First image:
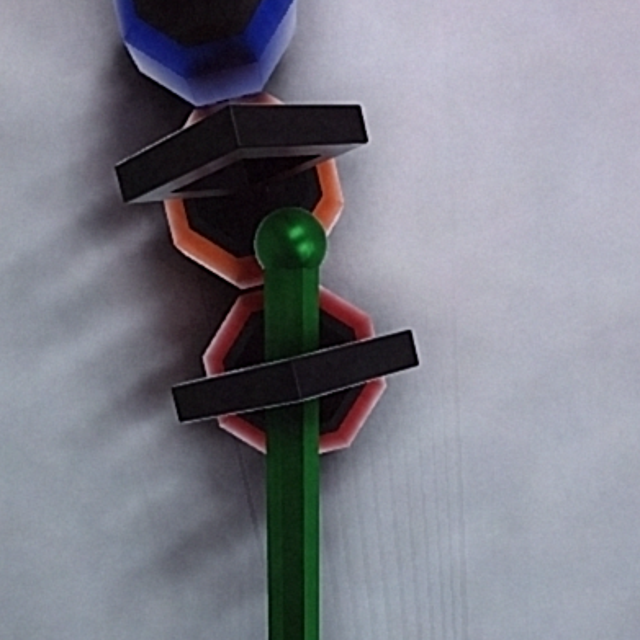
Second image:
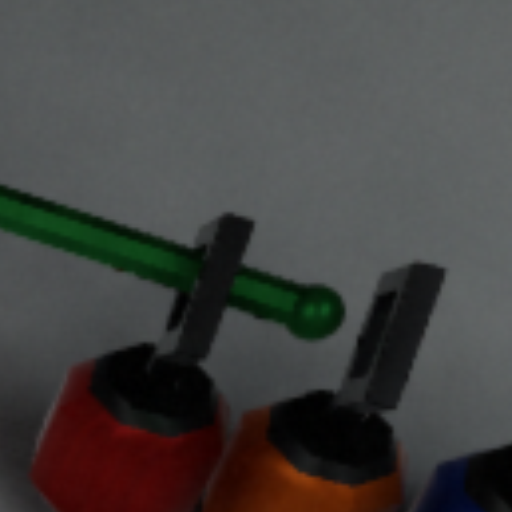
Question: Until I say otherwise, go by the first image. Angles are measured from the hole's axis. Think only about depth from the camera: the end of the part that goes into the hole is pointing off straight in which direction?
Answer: Toward the camera
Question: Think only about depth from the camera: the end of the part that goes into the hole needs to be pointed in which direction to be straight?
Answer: Away from the camera
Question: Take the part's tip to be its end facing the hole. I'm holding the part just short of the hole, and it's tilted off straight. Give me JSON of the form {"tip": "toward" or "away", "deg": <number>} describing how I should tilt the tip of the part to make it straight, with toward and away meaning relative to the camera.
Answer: {"tip": "away", "deg": 5}
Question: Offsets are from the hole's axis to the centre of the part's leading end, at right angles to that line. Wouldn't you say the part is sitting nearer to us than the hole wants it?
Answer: Yes
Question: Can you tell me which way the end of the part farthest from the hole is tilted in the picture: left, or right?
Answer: Left
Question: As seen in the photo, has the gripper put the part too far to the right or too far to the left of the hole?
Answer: It has put it too far to the right.
